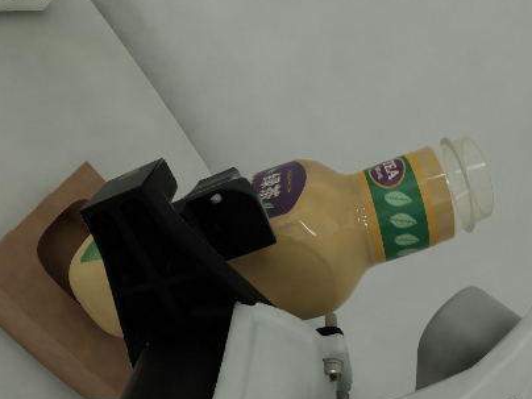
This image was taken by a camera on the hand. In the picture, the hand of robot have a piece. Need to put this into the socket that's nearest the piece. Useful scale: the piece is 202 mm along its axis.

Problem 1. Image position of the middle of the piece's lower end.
[108, 278]
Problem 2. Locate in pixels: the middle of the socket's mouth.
[93, 255]
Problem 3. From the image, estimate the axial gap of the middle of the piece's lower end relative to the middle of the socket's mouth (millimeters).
9.4
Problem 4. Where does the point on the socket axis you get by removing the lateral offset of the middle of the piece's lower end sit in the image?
[101, 251]
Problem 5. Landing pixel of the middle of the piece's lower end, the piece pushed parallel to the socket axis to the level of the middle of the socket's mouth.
[100, 282]
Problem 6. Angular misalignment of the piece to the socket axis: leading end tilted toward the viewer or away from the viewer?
toward
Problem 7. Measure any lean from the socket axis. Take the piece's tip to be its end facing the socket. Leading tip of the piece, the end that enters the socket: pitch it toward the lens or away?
Away
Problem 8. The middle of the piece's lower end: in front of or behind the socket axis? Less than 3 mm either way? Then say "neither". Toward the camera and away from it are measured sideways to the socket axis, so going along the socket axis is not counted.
in front
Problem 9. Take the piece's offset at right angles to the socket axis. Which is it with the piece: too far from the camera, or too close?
Too close to the camera, 4.6 mm.
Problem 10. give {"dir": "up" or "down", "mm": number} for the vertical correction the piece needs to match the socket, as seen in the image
{"dir": "up", "mm": 17.5}
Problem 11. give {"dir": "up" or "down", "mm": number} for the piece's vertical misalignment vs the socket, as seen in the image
{"dir": "down", "mm": 17.5}
